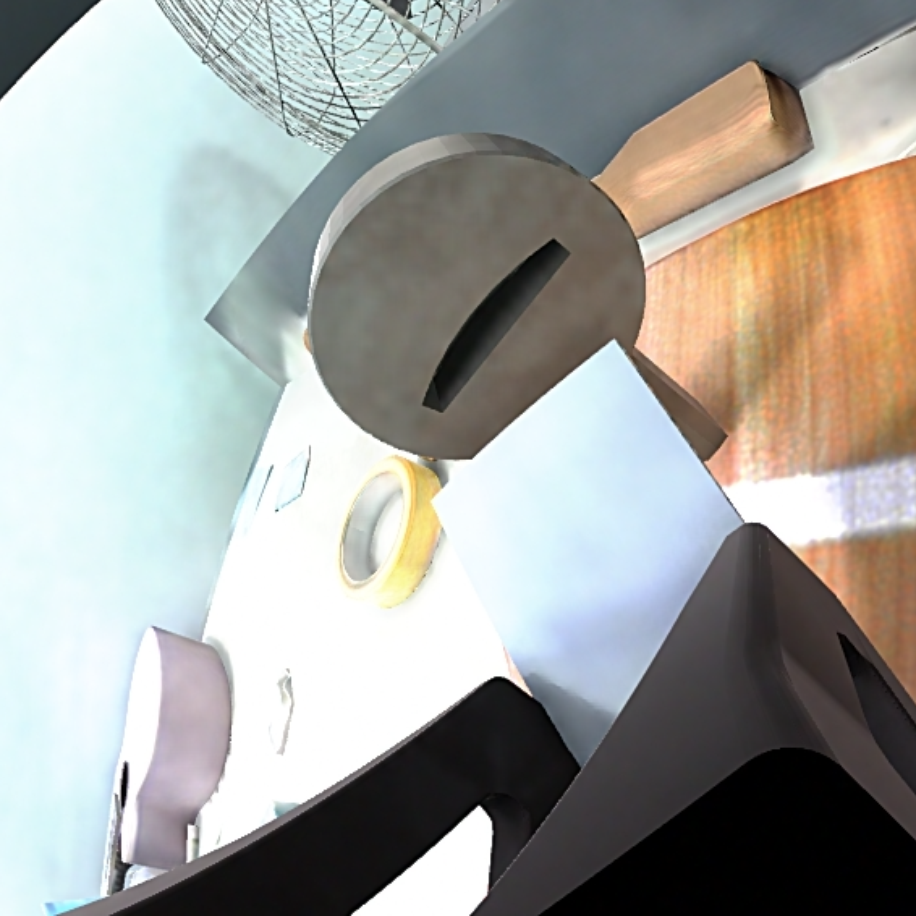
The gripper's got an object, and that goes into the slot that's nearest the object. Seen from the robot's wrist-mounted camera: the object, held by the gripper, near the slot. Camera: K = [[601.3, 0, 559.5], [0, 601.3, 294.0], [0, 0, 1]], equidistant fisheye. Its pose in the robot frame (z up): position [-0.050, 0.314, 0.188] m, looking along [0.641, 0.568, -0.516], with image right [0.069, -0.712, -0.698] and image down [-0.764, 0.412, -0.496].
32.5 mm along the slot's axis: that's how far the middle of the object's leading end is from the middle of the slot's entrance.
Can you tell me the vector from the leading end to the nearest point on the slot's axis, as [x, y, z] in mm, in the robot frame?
[-0.2, 0.3, -5.1]
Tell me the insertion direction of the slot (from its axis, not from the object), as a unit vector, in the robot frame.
[0.85, 0.53, 0.00]
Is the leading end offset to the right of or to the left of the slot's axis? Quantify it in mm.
left, 2.3 mm
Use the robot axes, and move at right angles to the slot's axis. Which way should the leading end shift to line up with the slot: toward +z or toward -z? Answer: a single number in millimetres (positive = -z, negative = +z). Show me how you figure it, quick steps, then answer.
Move to the right ≈ 2.3 mm, along [0.46, -0.73, -0.51]
Move away from the viewer ≈ 4.6 mm, along [-0.27, 0.44, -0.86]
z: 2.3 × -0.51 + 4.6 × -0.86 = -5.1 mm
Final answer: 5.1
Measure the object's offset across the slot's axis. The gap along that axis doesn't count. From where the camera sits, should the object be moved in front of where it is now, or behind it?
behind
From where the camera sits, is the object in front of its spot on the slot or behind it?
in front
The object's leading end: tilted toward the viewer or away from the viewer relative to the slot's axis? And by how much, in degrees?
toward, 27°
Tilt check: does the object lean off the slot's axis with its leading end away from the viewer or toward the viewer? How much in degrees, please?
toward, 27°
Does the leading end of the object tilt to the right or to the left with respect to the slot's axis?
left
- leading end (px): x=514, y=428
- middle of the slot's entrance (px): x=486, y=326
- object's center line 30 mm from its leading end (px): x=642, y=641
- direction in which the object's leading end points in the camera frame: [-0.49, -0.71, 0.51]
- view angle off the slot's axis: 31°
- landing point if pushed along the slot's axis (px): x=465, y=310
